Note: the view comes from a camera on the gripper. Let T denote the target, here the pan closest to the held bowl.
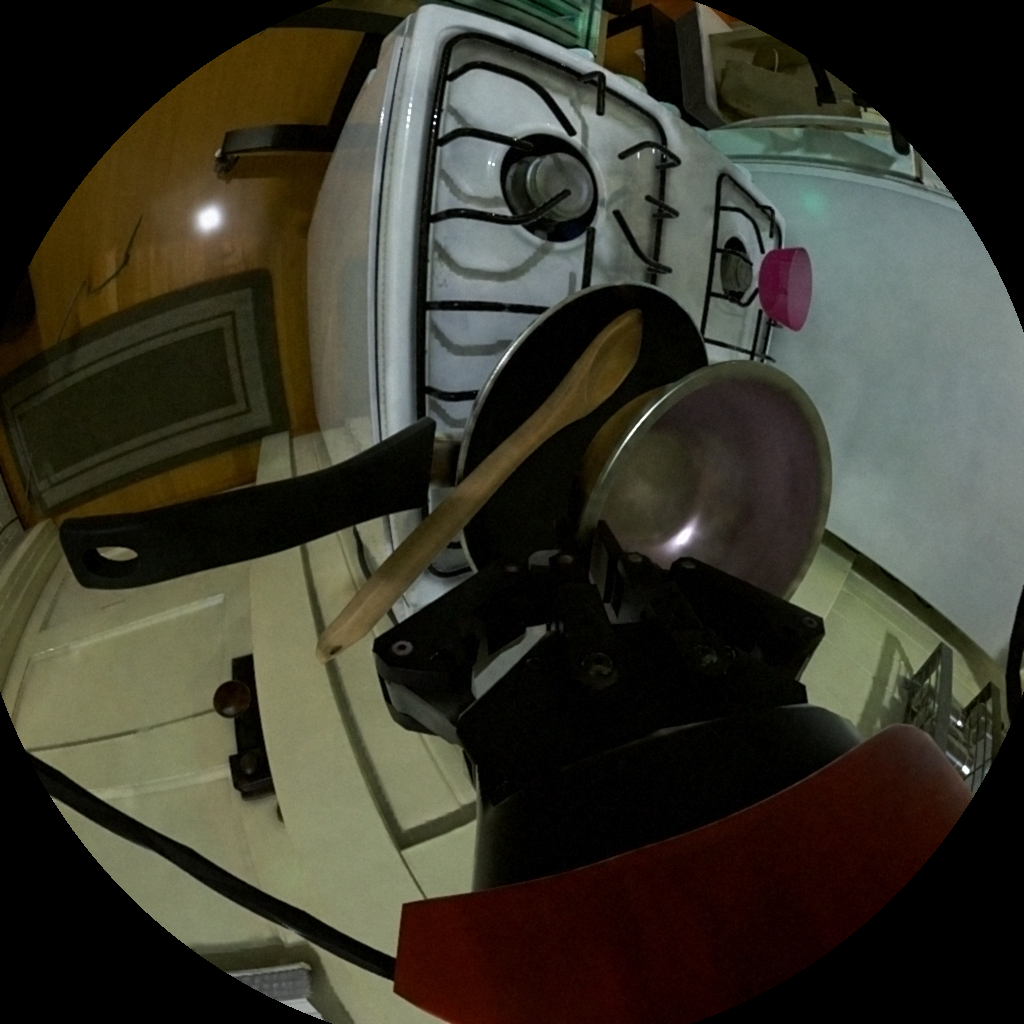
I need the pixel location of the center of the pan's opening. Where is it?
(619, 463)

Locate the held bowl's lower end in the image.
(650, 489)

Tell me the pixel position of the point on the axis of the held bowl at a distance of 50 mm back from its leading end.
(692, 514)

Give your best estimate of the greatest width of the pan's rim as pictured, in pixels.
338 px

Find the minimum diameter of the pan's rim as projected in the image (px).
219 px

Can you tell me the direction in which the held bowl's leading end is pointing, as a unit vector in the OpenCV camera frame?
[-0.18, -0.35, 0.92]

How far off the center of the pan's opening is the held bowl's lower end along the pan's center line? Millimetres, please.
35 mm

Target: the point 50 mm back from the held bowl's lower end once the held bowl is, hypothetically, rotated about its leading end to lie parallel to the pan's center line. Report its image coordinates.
(708, 524)

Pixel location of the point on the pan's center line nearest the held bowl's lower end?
(654, 483)

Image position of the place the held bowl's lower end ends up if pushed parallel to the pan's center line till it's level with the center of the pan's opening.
(615, 468)

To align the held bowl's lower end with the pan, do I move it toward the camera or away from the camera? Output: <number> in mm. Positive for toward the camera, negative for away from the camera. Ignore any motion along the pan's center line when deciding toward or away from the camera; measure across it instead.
0

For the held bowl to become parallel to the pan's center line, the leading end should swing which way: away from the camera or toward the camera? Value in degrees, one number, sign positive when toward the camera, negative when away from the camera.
+25
